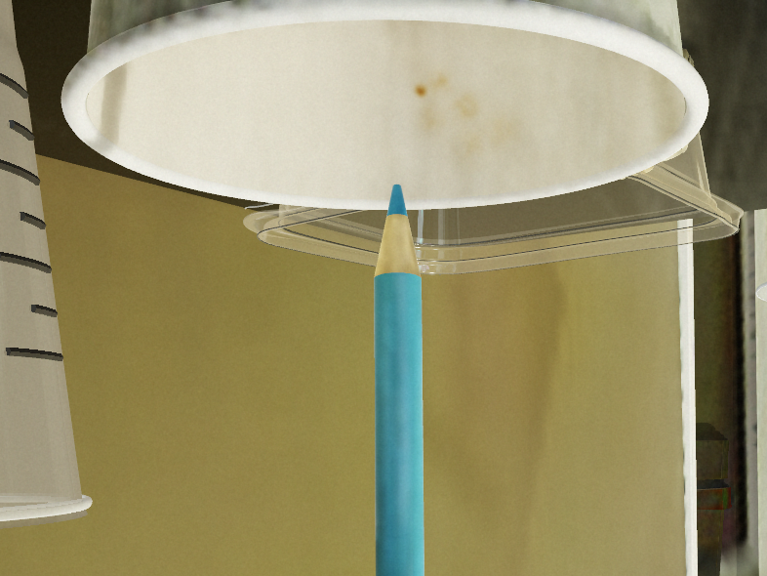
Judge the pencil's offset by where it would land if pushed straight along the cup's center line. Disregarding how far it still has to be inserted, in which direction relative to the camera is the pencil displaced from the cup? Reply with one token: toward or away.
away
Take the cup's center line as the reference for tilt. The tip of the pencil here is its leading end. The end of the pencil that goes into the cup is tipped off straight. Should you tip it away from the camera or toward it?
toward
